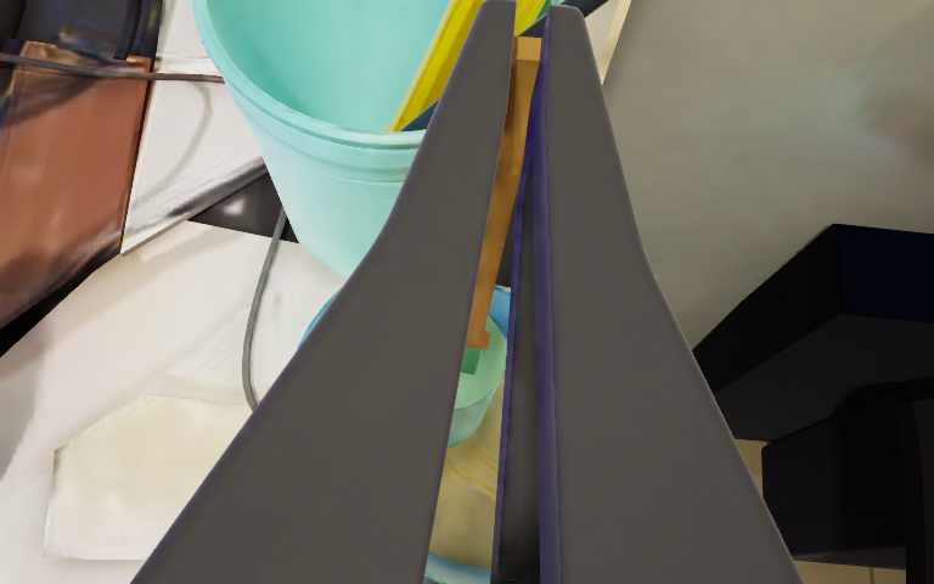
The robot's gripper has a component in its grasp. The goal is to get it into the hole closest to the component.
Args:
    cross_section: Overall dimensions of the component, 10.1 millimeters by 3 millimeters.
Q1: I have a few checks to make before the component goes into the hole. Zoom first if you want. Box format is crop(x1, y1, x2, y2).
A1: crop(380, 240, 560, 420)
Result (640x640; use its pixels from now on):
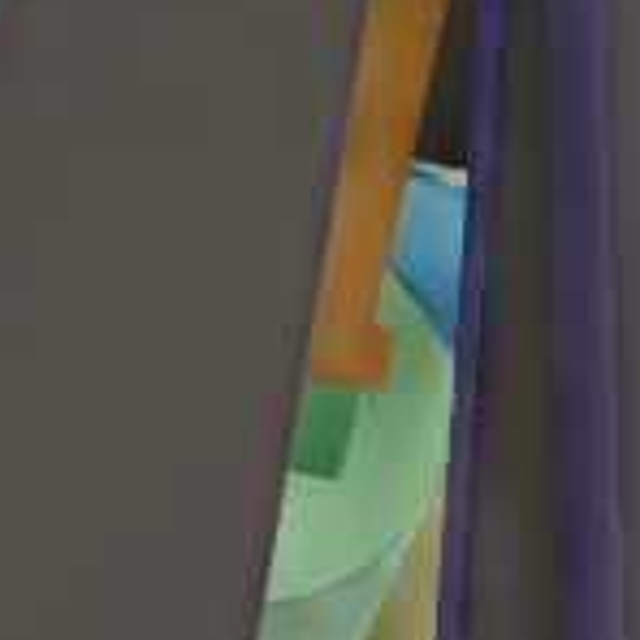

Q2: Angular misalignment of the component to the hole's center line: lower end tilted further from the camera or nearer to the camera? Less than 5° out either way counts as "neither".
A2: neither

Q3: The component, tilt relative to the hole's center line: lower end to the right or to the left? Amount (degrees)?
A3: 1° right

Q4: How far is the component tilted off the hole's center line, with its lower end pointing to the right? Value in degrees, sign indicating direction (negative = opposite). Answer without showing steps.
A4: +1

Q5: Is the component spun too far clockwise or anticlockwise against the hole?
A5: anticlockwise

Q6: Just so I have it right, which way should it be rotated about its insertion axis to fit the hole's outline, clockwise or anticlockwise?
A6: Clockwise

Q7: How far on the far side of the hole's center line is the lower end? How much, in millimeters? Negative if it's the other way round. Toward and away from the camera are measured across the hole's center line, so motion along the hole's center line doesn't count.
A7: +2

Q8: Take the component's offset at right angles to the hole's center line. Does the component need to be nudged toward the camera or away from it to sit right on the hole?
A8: Toward it

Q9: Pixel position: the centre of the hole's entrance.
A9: (248, 404)

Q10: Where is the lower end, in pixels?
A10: (315, 362)

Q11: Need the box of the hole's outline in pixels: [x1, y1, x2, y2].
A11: [128, 326, 367, 483]

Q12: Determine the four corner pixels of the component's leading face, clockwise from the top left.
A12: (242, 335), (391, 346), (389, 389), (239, 378)

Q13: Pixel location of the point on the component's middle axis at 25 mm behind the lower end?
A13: (336, 241)

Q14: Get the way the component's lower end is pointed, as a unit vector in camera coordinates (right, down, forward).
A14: [-0.05, 0.34, 0.94]

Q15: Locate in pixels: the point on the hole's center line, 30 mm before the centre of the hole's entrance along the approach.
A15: (275, 268)

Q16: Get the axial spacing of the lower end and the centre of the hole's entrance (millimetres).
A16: 6

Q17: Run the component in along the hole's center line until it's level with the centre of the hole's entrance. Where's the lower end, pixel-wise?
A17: (308, 387)
